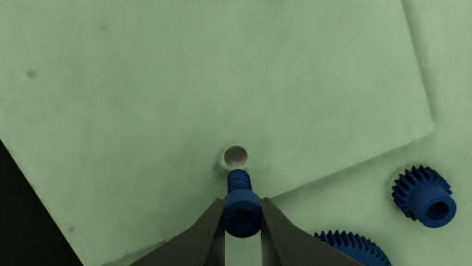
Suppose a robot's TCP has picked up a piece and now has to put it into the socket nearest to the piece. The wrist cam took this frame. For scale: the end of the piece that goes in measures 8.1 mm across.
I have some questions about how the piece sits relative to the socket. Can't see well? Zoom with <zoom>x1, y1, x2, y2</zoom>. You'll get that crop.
<zoom>180, 110, 300, 230</zoom>
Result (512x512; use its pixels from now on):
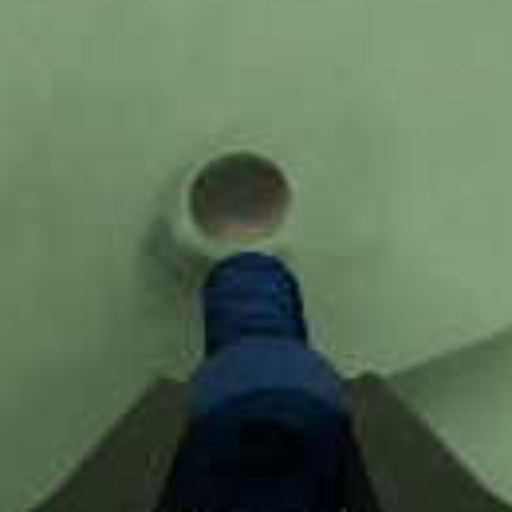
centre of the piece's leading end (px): (251,296)
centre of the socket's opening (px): (240,201)
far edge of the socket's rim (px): (247,246)
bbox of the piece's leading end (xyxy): [201, 251, 300, 341]
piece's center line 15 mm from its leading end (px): (260,381)
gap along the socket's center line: 16 mm
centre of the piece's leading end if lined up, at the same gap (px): (252,279)
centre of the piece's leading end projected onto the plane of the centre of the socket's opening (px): (239,217)
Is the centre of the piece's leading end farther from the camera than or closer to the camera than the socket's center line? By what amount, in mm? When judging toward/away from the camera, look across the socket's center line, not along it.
2 mm farther
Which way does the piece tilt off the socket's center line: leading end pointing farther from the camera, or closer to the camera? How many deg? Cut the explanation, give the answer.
2 degrees farther
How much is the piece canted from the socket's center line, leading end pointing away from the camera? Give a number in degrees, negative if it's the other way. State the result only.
+2
